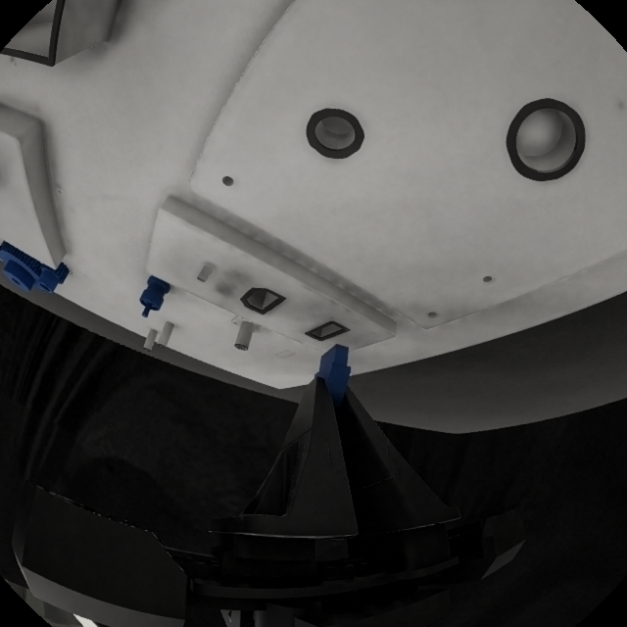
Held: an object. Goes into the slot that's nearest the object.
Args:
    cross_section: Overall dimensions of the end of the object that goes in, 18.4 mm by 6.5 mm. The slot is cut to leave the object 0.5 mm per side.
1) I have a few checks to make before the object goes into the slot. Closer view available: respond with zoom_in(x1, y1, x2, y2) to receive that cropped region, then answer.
zoom_in(270, 300, 380, 410)
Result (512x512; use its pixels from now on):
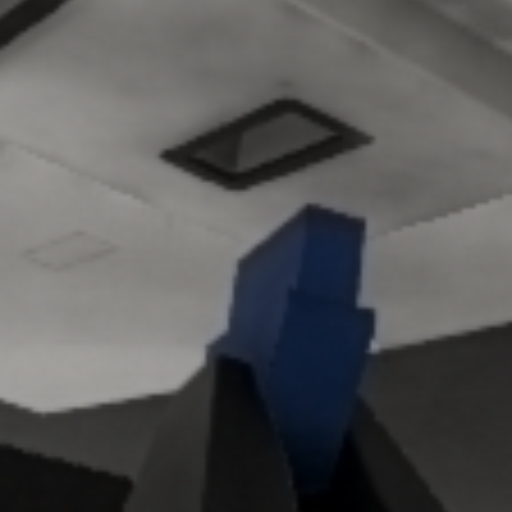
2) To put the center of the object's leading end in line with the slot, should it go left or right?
Left
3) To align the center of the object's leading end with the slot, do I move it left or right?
Left
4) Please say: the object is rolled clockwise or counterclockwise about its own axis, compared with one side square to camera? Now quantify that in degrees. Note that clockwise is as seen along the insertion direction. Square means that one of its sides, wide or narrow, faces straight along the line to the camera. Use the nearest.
Clockwise, 22°
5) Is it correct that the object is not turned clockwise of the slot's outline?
Yes
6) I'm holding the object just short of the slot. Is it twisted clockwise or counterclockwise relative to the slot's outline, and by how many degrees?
Counterclockwise, 15 degrees.
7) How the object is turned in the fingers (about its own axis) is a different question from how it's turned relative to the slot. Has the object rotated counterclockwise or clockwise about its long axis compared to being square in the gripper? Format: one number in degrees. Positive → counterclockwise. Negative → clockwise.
7
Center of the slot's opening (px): [260, 148]
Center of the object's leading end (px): [299, 241]
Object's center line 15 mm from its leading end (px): [281, 377]
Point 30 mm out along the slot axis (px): [215, 417]
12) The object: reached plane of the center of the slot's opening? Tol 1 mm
No
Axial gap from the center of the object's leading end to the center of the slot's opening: 10 mm
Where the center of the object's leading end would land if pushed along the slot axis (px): [311, 156]
